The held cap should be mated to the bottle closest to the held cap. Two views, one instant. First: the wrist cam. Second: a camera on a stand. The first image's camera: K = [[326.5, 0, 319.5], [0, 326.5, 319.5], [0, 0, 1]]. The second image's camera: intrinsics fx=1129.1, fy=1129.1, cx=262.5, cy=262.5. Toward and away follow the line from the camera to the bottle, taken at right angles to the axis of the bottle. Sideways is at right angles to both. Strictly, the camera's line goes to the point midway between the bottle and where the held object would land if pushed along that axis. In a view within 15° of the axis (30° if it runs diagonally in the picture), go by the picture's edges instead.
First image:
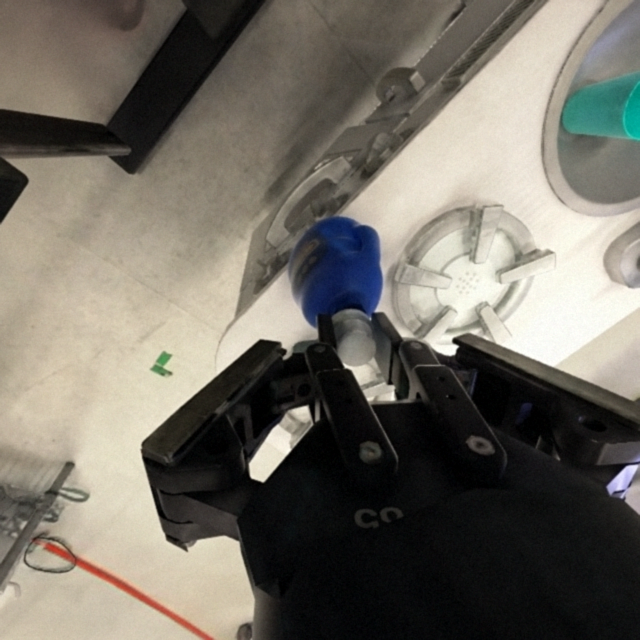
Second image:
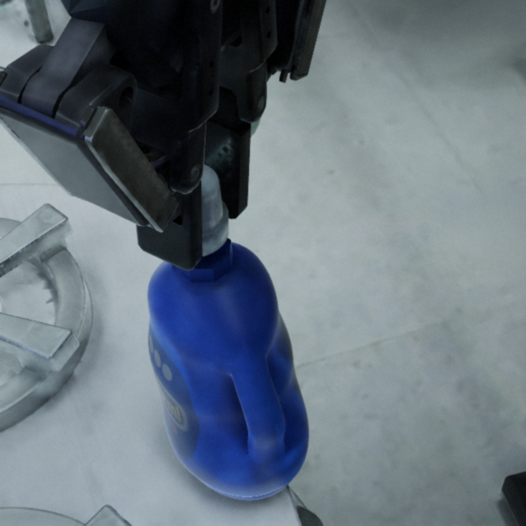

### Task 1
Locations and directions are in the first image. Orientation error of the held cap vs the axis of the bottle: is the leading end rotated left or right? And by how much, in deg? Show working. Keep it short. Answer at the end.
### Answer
Leading end at [349, 329]
20 mm back along its center line: [355, 346]
If it were straight, that would be at [357, 349]
The difference has a component of 0.4 px left
At about 2.06 px/mm, that's 0.4 / 2.06 = 0.2 mm
Its rear end leans asin(0.2 / 20) = 1° that way, so its leading end points right
Answer: Right, 1°
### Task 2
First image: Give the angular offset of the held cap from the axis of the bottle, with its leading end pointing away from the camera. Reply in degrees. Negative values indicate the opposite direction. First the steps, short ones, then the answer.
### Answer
Leading end at [349, 329]
20 mm back along its center line: [355, 346]
If it were straight, that would be at [357, 349]
The difference has a component of 3.4 px toward the camera
At about 1.67 px/mm, that's 3.4 / 1.67 = 2.0 mm
Its rear end leans asin(2.0 / 20) = 6° that way, so its leading end points away from the camera
Answer: 6
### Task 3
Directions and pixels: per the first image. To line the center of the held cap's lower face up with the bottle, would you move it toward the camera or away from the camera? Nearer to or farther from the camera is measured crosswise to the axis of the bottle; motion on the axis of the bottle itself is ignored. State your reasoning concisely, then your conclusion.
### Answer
The first image: leading end at [349, 329], bottle at [349, 318]
The second image: leading end at [191, 232], bottle at [202, 248]
Let g be the gap along the axis, d the offset away from the first image's camera, and s the offset to the right in the first image
s ≈ -2.6 mm
In the first image it looks 5.5 mm out along the axis: 0.52 g + 0.86 d + 0.01 s = 5.5
In the second image it looks 5.8 mm out along the axis: 0.71 g + 0.2 d - 0.68 s = 5.8
Solving: g = 4.7 mm, d = 3.6 mm
Answer: Toward
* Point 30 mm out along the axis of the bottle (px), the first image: [362, 348]
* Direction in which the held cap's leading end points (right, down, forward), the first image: [-0.08, -0.40, 0.91]
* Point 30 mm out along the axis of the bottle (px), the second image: [191, 182]
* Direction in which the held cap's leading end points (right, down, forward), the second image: [-0.02, 0.69, 0.73]
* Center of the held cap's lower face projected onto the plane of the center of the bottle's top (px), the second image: [193, 242]
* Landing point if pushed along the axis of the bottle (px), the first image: [347, 325]
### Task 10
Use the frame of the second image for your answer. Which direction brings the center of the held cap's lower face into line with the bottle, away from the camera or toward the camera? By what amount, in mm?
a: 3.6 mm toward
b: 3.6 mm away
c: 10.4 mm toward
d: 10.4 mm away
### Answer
a
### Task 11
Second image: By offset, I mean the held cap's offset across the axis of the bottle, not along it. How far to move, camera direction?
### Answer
3.6 mm toward the camera.
